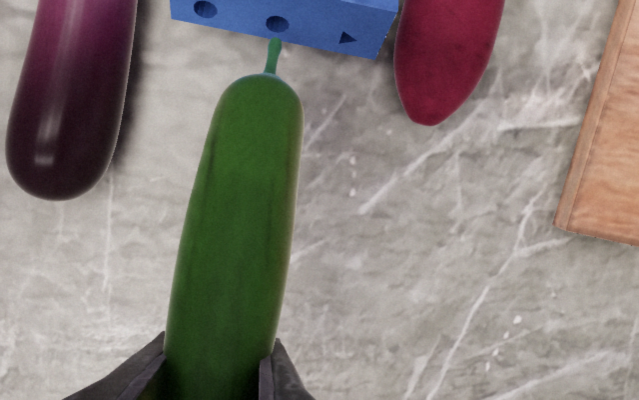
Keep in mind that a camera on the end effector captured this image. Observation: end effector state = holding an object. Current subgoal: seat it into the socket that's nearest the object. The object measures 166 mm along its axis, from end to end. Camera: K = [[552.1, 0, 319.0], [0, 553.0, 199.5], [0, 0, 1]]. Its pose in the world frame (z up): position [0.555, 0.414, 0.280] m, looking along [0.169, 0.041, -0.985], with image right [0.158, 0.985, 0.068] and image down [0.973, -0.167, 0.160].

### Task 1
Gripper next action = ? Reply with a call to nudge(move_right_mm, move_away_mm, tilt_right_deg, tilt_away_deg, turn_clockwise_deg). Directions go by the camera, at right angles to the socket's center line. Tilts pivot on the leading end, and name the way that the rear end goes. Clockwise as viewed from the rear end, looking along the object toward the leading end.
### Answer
nudge(-0.4, 4.9, 1, 15, 0)
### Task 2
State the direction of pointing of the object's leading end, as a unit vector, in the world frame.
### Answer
[-0.65, 0.21, -0.73]
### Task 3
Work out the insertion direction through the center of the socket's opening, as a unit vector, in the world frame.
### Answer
[-0.81, 0.26, -0.53]
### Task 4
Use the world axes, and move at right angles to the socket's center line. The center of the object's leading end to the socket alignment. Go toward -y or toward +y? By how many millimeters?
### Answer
-y, 1.3 mm
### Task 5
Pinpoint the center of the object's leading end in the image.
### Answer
(275, 42)
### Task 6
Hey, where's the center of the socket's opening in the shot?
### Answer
(277, 24)
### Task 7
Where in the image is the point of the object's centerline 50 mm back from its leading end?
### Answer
(257, 145)
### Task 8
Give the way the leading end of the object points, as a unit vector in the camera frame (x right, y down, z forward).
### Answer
[0.06, -0.78, 0.62]
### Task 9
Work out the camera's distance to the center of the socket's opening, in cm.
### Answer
21.3 cm
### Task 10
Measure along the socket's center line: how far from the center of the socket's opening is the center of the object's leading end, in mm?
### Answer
11.9 mm
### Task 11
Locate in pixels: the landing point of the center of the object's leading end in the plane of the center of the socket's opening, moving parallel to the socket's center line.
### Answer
(279, 15)
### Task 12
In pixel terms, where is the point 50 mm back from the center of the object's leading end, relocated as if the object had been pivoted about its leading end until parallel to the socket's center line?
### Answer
(256, 170)
